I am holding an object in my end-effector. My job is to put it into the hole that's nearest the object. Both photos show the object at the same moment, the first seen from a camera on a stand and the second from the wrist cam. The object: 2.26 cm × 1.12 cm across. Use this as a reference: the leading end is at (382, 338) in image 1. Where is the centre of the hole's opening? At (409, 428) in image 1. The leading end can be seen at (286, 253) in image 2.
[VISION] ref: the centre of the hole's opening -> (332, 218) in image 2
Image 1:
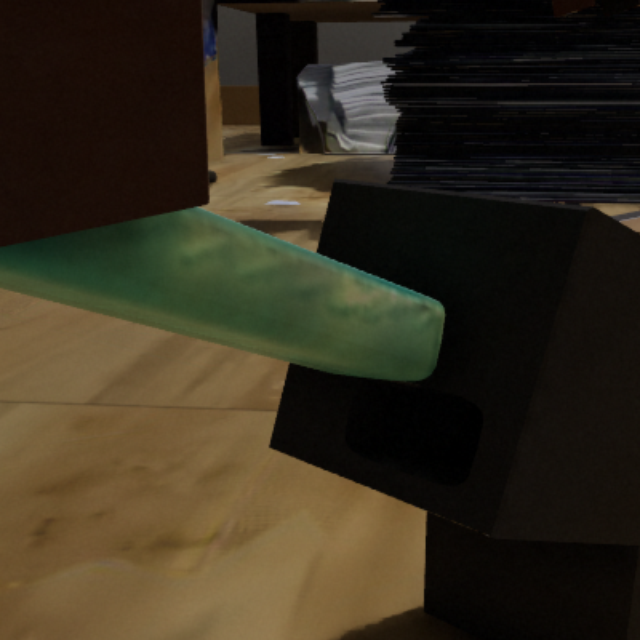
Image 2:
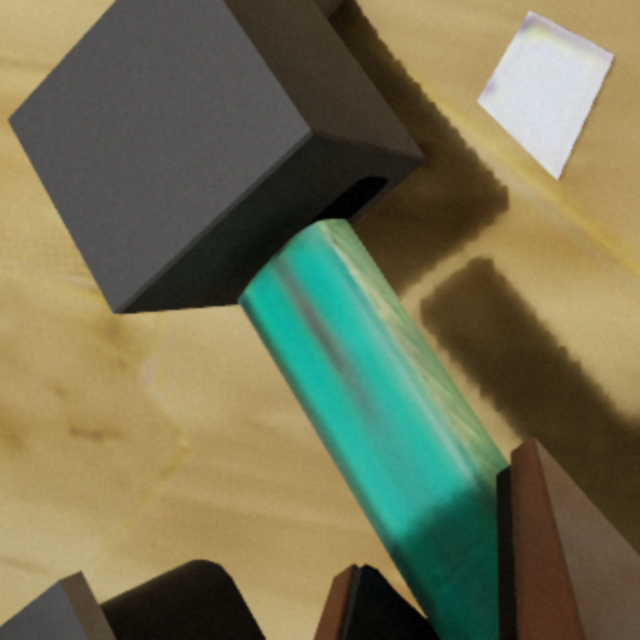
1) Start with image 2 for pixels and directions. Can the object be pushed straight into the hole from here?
Not yet. Turn the object 6.9° clockwise, as seen from its rear end. Shift the object 9.8 mm to the right and 7.1 mm further from the camera. Then push it straight in.
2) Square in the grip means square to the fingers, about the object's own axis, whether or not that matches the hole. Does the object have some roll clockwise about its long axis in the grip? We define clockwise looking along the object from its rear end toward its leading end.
no
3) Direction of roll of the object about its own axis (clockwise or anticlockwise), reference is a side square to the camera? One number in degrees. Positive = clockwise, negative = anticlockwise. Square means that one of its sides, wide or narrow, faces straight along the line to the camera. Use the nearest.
-33.1
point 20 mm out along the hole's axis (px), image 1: (303, 409)
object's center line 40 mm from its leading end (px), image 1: (133, 260)
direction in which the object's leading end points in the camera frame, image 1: [0.66, 0.05, 0.75]
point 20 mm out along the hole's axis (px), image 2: (394, 311)
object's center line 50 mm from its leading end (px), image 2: (455, 520)
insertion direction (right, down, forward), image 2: [-0.54, -0.78, 0.32]
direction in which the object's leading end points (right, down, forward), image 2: [-0.53, -0.78, 0.34]
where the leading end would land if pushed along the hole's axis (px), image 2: (277, 238)
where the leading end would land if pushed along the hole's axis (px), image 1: (397, 342)
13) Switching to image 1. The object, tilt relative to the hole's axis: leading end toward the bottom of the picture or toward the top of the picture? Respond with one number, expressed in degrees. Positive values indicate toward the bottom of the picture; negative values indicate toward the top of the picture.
1.2
